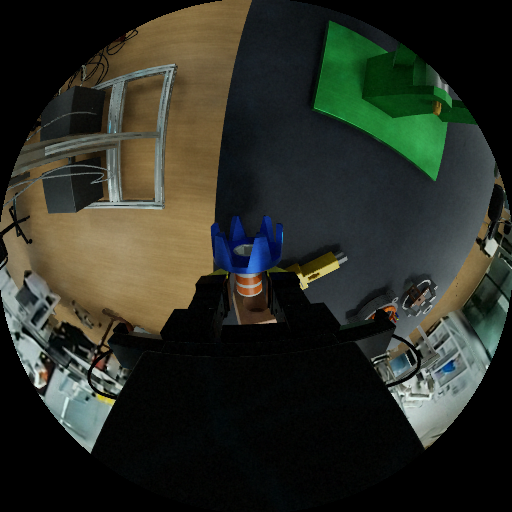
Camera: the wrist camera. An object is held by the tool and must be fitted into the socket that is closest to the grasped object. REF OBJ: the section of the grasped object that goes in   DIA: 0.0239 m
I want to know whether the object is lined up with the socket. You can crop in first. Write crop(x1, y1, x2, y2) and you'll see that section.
crop(170, 200, 310, 340)
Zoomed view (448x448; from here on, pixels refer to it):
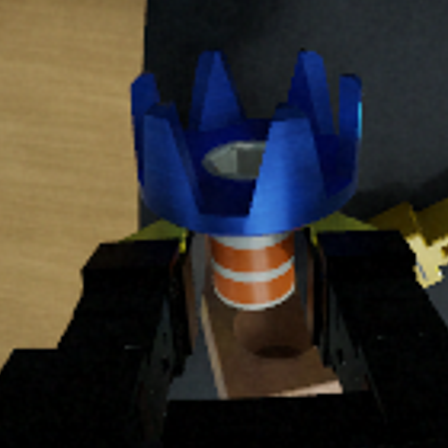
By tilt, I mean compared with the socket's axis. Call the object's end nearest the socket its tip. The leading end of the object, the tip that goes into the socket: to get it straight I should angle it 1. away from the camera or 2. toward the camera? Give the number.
1
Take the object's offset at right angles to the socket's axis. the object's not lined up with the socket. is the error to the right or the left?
to the left
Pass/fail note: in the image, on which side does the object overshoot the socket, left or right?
Left
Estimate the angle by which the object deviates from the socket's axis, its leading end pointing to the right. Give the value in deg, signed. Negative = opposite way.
0
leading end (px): [254, 283]
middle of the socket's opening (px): [278, 324]
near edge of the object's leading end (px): [254, 309]
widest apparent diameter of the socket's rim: 89 px
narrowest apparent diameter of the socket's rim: 66 px
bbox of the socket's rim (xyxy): [233, 293, 322, 359]
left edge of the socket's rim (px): [233, 326]
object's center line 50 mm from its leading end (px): [246, 127]
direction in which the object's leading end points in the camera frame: [0.02, 0.89, 0.46]
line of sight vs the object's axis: 52 deg
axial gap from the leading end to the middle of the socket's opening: 17.1 mm
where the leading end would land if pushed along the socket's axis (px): [256, 322]
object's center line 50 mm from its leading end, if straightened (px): [247, 136]
